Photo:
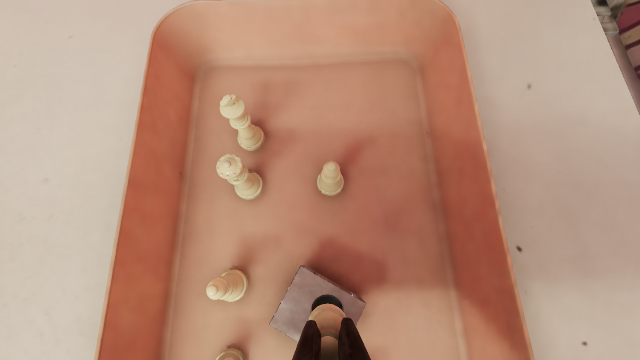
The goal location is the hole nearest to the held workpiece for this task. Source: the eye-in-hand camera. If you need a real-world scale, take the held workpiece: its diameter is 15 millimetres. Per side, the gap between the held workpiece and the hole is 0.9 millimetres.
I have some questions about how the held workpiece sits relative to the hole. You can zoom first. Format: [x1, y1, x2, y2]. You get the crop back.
[290, 230, 420, 360]
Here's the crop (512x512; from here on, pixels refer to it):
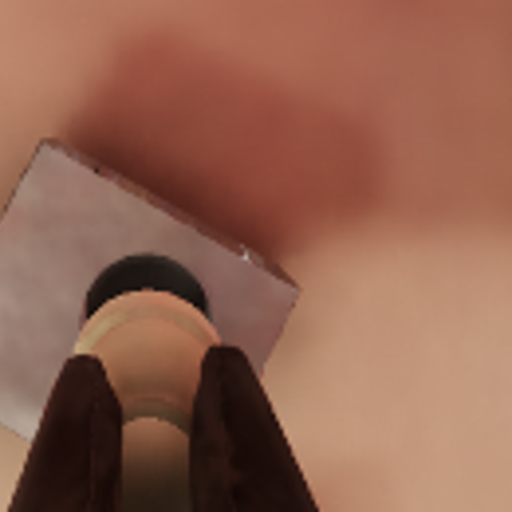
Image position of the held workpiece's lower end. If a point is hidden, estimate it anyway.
[148, 367]
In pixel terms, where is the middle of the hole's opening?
[146, 325]
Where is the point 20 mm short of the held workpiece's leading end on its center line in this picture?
[148, 486]
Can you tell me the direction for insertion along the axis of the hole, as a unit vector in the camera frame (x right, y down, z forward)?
[0.02, 0.29, 0.96]
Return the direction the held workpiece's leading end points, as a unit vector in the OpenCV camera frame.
[0.03, 0.06, 1.00]
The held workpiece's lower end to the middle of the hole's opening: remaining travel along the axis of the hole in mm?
Hard to tell from nearly end-on: roughly 24 to 40 mm. A side view would settle it.
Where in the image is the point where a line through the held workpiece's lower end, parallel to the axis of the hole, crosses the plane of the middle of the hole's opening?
[146, 312]
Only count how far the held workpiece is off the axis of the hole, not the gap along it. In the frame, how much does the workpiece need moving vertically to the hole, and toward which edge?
1.6 mm, toward the bottom edge
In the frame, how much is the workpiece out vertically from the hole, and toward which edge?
1.6 mm, toward the top edge
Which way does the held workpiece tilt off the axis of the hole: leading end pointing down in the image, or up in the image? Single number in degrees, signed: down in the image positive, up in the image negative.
-13
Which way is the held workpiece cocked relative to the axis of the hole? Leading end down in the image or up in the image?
up
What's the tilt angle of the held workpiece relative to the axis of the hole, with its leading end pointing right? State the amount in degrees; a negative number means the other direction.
+1
